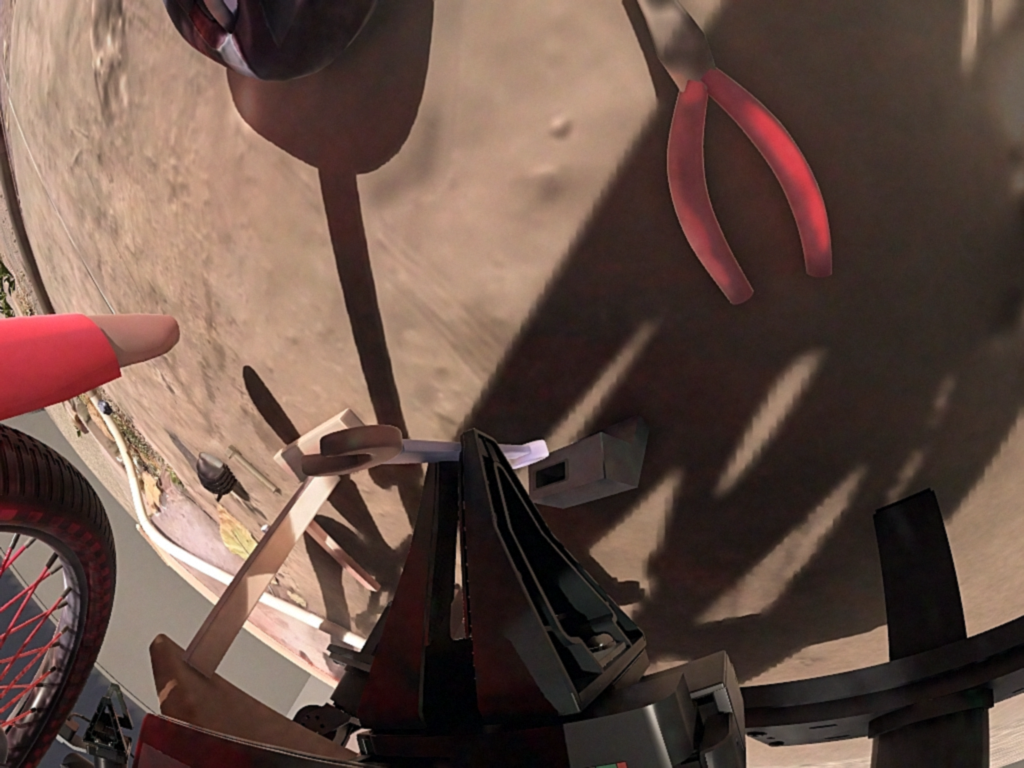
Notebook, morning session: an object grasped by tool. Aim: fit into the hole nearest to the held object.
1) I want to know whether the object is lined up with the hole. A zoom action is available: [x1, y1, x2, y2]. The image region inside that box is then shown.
[460, 390, 640, 570]
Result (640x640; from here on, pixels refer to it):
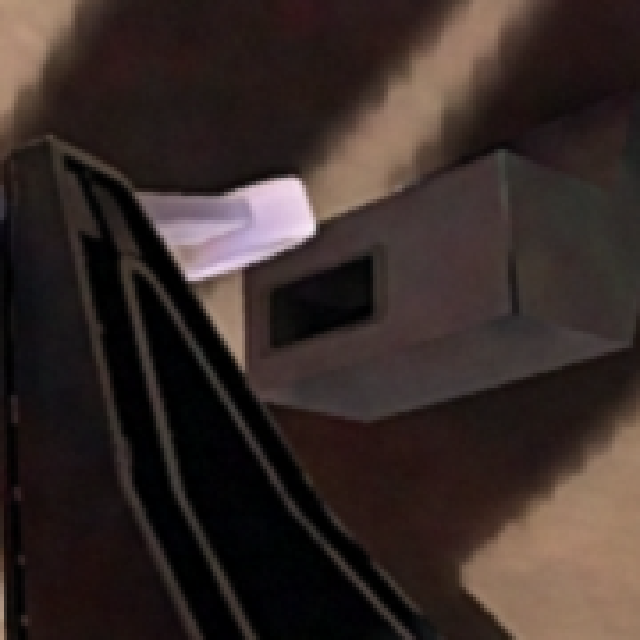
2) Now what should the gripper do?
Tilt the object's rear end 7.0 degrees toward the top of the picture and 30.1 degrees away from the viewer, pivoting on its leading end. Roll it 7.9 degrees clockwise, as seen from its rear end. Shift the object 7.2 mm toward the bottom of the picture and 2.7 mm away from the viewer. Then slide it straight in.
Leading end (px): (265, 228)
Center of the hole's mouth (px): (320, 303)
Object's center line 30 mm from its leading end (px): (169, 231)
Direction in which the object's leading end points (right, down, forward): [0.38, 0.14, 0.91]
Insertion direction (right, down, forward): [0.75, 0.32, 0.58]
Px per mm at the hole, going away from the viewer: 5.3
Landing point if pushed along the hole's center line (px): (349, 254)
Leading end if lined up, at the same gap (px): (235, 280)
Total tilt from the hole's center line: 30.9 degrees
